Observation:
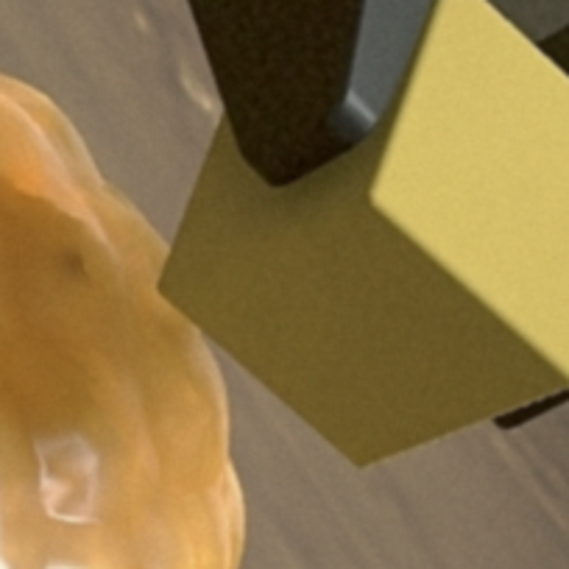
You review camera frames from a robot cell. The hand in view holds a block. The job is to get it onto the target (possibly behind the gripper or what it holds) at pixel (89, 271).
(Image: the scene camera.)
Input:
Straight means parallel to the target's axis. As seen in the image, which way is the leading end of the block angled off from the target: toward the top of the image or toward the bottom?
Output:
top
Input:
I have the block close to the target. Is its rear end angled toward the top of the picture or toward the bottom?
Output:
Bottom
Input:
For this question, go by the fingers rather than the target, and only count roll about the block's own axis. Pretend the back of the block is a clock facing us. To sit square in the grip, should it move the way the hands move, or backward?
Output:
It should move the way the hands move, 6°.
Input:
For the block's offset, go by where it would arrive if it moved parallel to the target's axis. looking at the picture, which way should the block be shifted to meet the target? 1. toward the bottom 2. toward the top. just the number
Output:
2
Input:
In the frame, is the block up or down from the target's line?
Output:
It's down from the line in the frame.
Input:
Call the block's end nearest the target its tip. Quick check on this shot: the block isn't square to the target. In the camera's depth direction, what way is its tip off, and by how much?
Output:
Away from the camera, 7°
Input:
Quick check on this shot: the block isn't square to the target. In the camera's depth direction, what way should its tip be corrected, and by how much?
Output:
Toward the camera, 7°
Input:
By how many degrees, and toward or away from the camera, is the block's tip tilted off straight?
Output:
7 degrees, away from the camera.
